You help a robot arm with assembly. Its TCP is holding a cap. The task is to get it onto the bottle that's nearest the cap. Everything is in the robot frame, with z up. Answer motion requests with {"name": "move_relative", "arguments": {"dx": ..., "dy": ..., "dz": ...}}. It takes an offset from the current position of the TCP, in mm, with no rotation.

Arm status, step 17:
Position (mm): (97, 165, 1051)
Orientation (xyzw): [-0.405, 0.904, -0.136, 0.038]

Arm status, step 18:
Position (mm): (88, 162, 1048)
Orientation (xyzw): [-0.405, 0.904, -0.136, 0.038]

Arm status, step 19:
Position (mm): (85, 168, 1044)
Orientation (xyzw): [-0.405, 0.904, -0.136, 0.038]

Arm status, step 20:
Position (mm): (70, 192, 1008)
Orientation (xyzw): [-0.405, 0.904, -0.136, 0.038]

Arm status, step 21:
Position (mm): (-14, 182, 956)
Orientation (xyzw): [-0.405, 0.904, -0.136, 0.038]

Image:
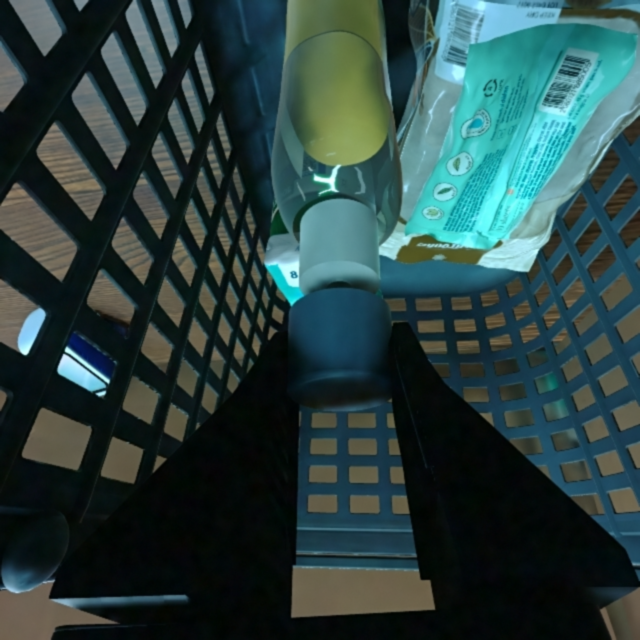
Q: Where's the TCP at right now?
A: (-14, 182, 956)

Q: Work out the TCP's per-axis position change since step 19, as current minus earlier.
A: (-99, 14, -88)

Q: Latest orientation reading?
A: [-0.405, 0.904, -0.136, 0.038]

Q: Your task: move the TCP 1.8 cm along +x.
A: {"name": "move_relative", "arguments": {"dx": 18, "dy": 0, "dz": 0}}
